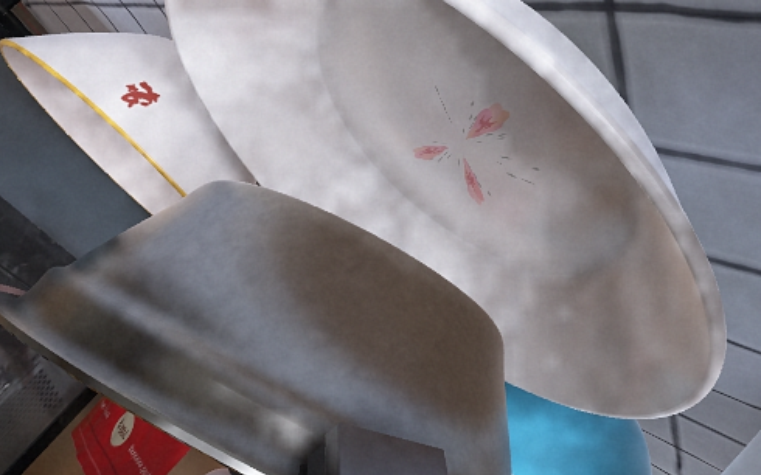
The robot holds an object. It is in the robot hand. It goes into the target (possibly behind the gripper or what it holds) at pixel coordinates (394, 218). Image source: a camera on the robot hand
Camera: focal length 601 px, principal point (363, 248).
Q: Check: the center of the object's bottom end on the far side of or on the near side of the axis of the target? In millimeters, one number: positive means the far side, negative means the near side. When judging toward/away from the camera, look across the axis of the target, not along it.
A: 9.2
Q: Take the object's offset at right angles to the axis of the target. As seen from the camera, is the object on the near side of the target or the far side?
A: far
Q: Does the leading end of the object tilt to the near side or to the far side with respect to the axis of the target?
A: near side
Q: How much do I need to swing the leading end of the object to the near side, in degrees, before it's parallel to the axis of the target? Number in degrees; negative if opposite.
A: -3
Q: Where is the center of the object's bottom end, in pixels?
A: (352, 266)
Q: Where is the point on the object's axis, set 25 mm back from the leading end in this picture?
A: (314, 337)
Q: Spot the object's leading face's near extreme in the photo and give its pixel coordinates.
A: (383, 235)
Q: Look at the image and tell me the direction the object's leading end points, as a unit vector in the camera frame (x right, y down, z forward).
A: [0.46, -0.86, 0.23]
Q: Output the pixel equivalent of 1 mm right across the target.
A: 3.2
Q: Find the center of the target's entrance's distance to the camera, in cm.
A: 18.6 cm
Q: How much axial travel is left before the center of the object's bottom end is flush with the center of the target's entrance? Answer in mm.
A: 18.2 mm
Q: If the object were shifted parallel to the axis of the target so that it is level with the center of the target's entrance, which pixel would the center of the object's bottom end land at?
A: (388, 226)
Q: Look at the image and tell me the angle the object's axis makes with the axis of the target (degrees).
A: 13
